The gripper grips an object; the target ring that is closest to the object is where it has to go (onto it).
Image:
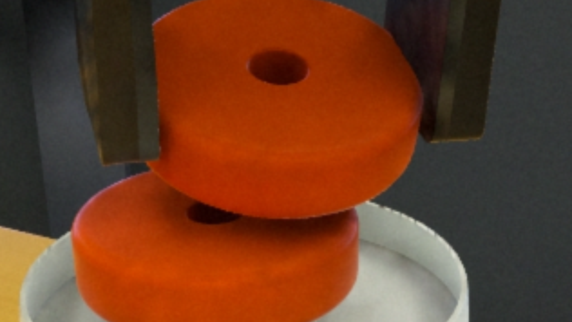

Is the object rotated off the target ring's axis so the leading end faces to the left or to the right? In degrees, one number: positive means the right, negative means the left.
-5.1
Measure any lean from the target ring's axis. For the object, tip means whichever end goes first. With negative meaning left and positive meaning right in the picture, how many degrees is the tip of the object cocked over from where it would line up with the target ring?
-5.1°
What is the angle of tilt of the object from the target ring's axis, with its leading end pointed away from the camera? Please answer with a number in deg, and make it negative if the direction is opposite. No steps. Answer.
17.3
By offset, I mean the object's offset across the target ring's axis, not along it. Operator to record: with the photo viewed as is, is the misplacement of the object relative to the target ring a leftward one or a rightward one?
Rightward
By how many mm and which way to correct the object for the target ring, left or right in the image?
7.7 mm left
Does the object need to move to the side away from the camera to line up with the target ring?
No
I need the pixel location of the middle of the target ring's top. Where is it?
(215, 210)
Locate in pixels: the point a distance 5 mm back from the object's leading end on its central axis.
(275, 97)
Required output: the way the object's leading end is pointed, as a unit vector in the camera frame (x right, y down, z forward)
[-0.10, 0.70, 0.71]
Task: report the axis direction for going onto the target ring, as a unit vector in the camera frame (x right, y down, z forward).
[0.01, 0.88, 0.47]
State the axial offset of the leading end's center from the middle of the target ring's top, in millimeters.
9.0 mm
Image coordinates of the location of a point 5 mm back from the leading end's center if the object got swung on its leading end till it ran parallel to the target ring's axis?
(271, 92)
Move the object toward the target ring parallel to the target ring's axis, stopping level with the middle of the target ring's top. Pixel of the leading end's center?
(273, 192)
